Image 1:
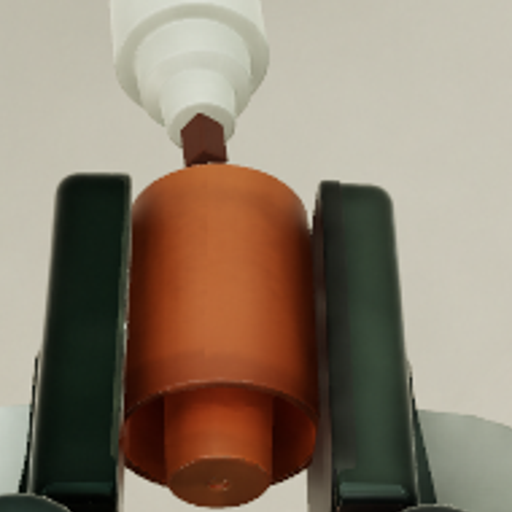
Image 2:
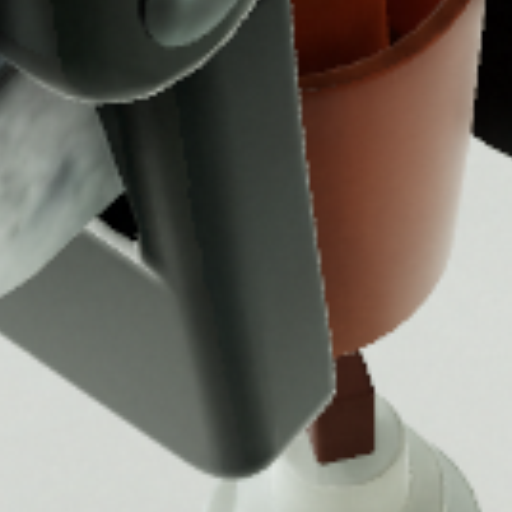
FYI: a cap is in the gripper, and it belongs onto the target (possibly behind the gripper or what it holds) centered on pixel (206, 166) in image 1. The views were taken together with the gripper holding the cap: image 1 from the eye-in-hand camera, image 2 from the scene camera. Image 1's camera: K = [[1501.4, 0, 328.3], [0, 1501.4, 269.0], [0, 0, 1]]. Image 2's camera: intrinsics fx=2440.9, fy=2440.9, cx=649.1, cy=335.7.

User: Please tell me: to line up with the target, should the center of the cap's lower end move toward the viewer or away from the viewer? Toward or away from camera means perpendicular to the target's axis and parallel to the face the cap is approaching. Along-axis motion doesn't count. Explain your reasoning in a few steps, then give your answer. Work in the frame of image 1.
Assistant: Image 1: leading end at [218, 222], target at [206, 166]
Image 2: leading end at [286, 217], target at [338, 376]
Let g be the gap along the axis, d the offset away from image 1's camera, and s the offset to the right in image 1
s ≈ 0.4 mm
In image 1 it looks 5.7 mm out along the axis: 0.69 g + 0.72 d = 5.7
In image 2 it looks 8.5 mm out along the axis: 0.57 g - 0.44 d + 0.69 s = 8.5
Solving: g = 11.8 mm, d = -3.4 mm
So: away

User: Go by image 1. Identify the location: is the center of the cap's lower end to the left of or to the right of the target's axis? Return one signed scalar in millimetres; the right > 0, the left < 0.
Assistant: 0.4

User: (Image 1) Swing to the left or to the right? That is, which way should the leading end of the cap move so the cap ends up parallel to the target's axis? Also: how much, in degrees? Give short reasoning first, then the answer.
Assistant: Leading end at [218, 222]
30 mm back along its center line: [218, 482]
If it were straight, that would be at [252, 466]
The difference has a component of 35.4 px to the left
At about 11.39 px/mm, that's 35.4 / 11.39 = 3.1 mm
Its back end leans asin(3.1 / 30) = 6° that way, so its leading end points to the right
So: left, 6 deg

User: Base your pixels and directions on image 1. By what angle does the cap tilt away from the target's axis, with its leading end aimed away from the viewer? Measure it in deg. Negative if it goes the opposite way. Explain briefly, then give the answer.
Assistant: Leading end at [218, 222]
30 mm back along its center line: [218, 482]
If it were straight, that would be at [252, 466]
The difference has a component of 13.0 px away from the viewer
At about 6.45 px/mm, that's 13.0 / 6.45 = 2.0 mm
Its back end leans asin(2.0 / 30) = 4° that way, so its leading end points toward the viewer
So: -4

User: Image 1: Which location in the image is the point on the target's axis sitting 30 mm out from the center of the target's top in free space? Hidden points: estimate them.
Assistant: [236, 385]

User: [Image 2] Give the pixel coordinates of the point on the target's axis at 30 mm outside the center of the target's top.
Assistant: [331, 9]

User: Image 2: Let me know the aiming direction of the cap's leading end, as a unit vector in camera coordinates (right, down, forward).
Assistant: [-0.10, 0.48, 0.87]

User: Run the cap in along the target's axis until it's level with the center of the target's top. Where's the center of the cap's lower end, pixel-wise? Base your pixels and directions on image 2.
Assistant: [291, 346]

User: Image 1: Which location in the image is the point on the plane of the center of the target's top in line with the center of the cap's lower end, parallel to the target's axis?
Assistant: [207, 143]
